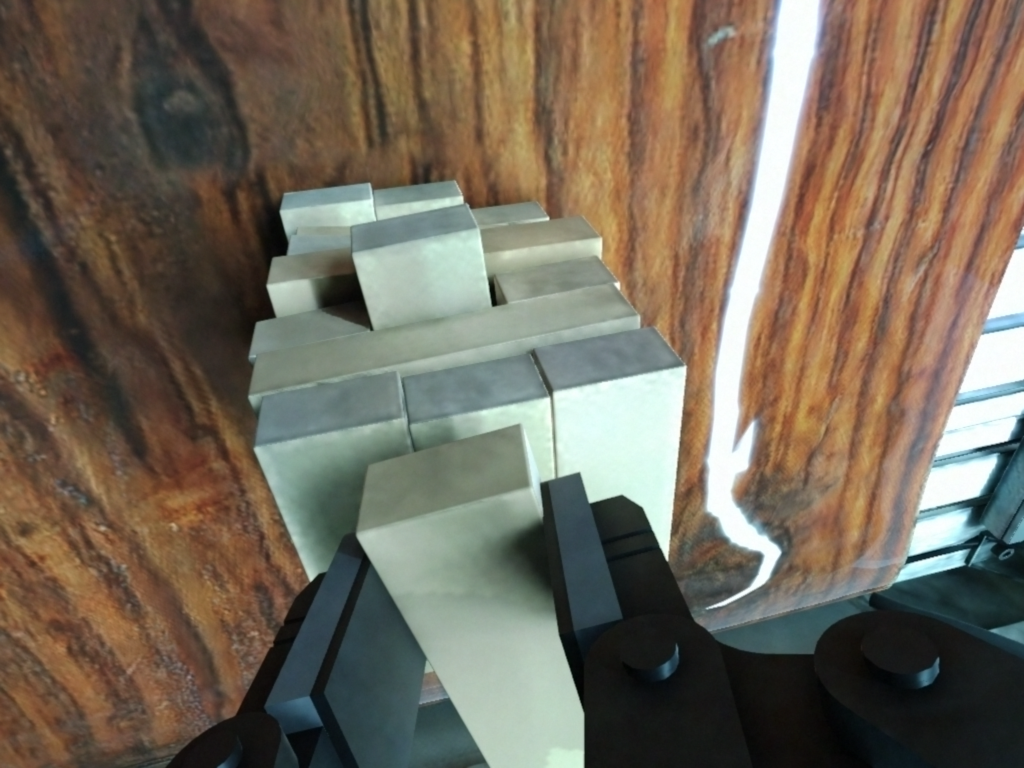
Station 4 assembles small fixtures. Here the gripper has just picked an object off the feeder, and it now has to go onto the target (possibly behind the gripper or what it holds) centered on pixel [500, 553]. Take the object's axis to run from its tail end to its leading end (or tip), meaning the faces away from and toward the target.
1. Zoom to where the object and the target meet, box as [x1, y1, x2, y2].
[230, 168, 830, 768]
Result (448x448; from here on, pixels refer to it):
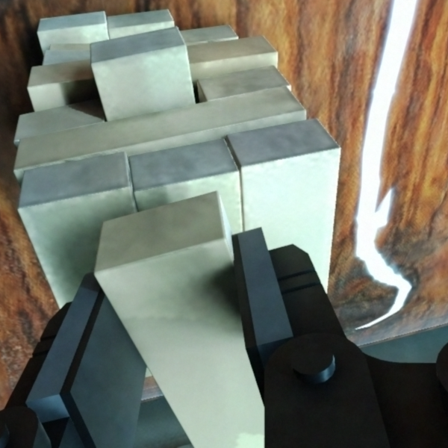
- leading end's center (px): [208, 321]
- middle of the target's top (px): [201, 288]
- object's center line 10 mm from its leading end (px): [211, 357]
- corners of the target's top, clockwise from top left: [130, 191], [240, 169], [251, 355], [173, 374]
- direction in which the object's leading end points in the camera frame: [-0.08, -0.53, 0.85]
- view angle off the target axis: 51°
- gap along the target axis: 14 mm
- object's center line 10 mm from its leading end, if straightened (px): [217, 357]
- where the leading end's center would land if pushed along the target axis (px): [197, 277]

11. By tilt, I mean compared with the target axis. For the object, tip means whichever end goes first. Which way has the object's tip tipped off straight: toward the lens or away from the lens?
Away from the lens, by 4°.

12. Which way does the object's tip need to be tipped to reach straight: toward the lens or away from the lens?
Toward the lens, by 4°.

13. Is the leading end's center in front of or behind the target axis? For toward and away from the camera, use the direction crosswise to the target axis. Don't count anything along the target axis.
in front

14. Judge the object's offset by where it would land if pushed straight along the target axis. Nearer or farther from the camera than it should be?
nearer

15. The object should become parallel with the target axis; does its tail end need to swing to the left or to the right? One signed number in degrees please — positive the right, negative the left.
7

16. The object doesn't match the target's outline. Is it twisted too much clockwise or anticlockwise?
anticlockwise

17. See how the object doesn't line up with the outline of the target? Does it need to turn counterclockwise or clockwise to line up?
clockwise
